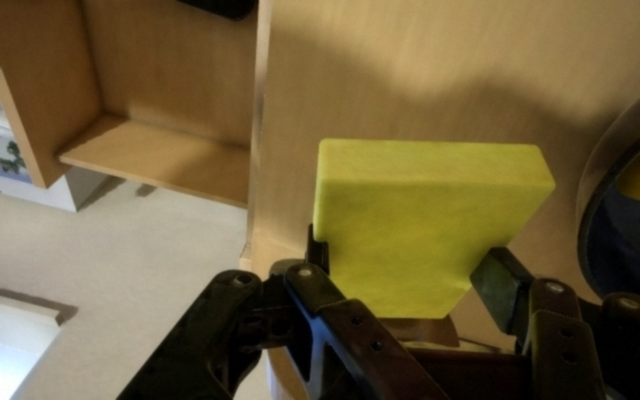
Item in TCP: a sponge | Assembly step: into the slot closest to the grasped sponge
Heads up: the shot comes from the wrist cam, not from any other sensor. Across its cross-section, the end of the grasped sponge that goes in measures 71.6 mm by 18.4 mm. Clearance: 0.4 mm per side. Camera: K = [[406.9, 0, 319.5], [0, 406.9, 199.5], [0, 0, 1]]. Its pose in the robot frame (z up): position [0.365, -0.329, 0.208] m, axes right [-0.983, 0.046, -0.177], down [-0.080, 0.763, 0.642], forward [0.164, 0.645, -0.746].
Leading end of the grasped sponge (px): (375, 302)
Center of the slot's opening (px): (363, 330)
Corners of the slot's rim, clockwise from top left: (308, 305), (422, 329), (422, 357), (301, 332)
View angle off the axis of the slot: 32 degrees
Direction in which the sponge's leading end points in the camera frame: [-0.05, 0.59, 0.81]
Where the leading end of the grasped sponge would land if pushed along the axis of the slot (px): (364, 343)
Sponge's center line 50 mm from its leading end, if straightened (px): (393, 237)
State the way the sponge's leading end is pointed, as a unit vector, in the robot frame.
[0.14, 0.97, -0.22]
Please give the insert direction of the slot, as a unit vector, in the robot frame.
[0.12, 0.99, 0.00]
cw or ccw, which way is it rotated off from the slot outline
ccw
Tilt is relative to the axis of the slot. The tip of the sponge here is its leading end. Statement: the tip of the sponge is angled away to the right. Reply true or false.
false
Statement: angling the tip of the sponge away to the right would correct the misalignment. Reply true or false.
true
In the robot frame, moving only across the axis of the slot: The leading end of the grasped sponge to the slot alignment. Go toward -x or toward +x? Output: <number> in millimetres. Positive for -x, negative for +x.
-1
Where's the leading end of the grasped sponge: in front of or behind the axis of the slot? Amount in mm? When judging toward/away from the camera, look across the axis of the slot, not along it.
In front, 8 mm
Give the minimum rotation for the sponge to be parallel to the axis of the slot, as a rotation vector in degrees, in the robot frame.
[12, -1, 1]
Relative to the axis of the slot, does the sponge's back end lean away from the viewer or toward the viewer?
Toward
